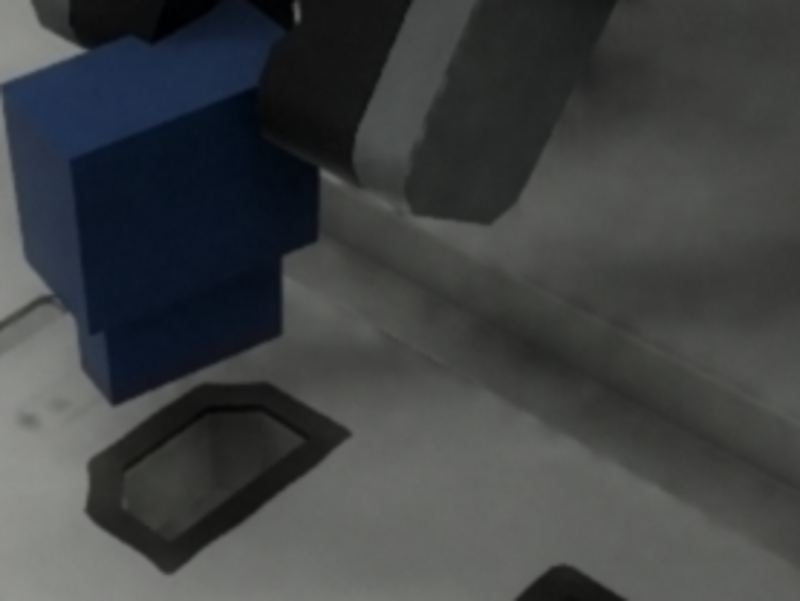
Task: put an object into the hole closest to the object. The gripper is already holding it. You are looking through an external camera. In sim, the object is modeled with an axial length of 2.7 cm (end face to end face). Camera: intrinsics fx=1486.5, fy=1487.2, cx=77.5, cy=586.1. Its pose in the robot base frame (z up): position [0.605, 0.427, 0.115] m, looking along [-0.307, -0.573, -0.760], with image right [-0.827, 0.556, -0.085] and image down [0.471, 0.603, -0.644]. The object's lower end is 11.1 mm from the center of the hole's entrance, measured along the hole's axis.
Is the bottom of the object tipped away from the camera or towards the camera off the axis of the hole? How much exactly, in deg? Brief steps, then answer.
If it were straight, the object would be seen about 49° from end-on
It's seen about 49° from end-on
Its upper end leans 49 - 49 = 0°
Final answer: 0°
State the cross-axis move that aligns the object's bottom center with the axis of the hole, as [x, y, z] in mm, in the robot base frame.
[0.3, 4.1, 0.0]
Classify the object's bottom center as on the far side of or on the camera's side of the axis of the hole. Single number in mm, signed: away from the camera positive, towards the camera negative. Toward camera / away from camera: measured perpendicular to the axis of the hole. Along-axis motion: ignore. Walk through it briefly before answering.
Bottom at (176, 346), hole at (204, 461)
Gap along the axis ≈ 11.1 mm
Pushed straight in, it lands at (180, 436)
Its miss has a component of 26.6 px away from the camera
Scale that way ≈ 7.54 px/mm
Offset = 26.6 / 7.54 = 3.5 mm
Final answer: 3.5
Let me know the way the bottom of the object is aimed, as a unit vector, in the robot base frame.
[-0.01, 0.01, -1.00]
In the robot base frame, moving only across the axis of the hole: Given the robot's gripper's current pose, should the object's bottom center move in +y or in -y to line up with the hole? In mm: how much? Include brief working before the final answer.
Move right ≈ 2.1 mm, along [-0.82, 0.58, 0.00]
Move away from the camera ≈ -3.5 mm, along [-0.58, -0.82, 0.00]
y: 2.1 × 0.58 + -3.5 × -0.82 = 4.1 mm
Final answer: +y, 4.1 mm
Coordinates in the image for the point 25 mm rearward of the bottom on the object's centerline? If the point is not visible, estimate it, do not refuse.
(160, 93)
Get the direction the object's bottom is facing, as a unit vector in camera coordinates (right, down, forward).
[0.10, 0.64, 0.76]
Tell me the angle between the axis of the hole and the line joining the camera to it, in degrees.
45°
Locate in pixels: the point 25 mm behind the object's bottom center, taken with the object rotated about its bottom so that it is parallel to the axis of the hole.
(165, 93)
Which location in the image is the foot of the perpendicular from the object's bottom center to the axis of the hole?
(201, 371)
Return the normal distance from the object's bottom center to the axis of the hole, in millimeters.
4.1 mm
